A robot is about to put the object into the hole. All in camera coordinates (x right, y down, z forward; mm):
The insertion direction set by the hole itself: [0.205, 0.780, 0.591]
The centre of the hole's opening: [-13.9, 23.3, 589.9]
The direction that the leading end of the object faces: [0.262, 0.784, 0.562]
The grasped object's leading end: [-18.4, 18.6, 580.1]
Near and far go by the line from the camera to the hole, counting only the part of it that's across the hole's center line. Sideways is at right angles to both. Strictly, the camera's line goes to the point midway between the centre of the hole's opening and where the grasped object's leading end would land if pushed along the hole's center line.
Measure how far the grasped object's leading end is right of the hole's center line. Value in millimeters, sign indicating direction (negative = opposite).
-3.4
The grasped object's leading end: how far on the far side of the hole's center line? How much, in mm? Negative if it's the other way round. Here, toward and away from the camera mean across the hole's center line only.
-4.4
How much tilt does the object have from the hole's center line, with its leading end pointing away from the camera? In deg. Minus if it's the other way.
-2
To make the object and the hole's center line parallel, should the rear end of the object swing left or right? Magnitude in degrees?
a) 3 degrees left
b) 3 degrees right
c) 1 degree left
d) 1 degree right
b
